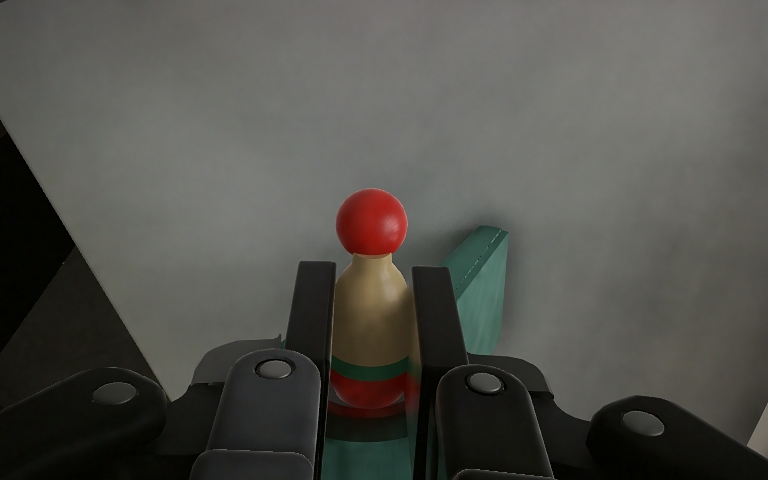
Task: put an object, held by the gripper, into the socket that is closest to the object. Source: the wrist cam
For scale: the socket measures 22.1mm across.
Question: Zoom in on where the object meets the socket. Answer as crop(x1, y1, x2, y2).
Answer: crop(160, 20, 620, 480)
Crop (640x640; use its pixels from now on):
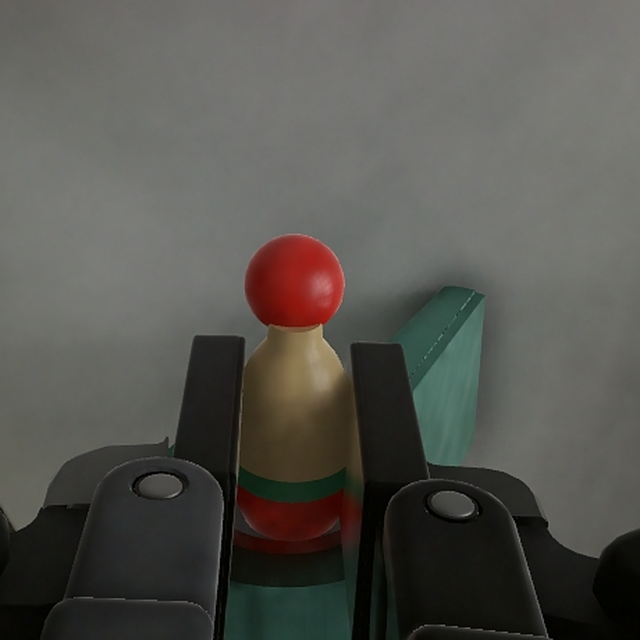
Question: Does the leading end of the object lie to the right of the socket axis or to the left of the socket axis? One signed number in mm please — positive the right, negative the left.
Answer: 0.2
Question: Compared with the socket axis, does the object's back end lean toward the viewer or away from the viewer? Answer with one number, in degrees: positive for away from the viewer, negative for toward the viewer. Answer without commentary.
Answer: 0.0
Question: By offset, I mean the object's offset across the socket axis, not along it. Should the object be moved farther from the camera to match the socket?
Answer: Yes
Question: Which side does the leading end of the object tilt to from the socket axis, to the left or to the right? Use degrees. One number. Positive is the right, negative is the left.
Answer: -1.5
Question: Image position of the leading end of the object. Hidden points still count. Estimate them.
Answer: (291, 514)
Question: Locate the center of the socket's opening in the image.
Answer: (289, 488)
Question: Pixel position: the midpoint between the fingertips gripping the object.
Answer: (294, 400)
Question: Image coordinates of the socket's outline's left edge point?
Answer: (207, 489)
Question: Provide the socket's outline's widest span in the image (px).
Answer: 163
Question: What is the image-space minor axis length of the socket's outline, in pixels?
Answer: 98
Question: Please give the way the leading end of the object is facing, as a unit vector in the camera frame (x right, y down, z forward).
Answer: [-0.03, 0.89, 0.46]
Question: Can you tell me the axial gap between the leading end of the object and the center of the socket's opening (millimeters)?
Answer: 0.3
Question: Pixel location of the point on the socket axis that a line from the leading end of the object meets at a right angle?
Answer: (289, 486)
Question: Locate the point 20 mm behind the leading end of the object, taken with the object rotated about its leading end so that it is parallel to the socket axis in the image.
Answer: (289, 383)
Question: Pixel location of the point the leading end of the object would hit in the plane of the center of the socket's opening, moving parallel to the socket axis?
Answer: (291, 516)
